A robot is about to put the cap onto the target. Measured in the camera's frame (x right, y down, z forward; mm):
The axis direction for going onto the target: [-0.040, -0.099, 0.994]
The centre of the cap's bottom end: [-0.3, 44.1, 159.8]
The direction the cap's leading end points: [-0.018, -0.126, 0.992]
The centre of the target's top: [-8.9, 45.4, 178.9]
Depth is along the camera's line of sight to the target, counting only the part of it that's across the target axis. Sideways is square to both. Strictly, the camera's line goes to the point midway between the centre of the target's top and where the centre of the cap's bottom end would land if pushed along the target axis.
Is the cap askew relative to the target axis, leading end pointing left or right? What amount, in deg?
1° right
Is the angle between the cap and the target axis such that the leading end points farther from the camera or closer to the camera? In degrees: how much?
2° closer
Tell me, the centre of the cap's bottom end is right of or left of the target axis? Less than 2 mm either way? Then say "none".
right
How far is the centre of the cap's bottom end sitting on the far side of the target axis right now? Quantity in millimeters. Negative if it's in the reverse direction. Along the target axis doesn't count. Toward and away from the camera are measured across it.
-3
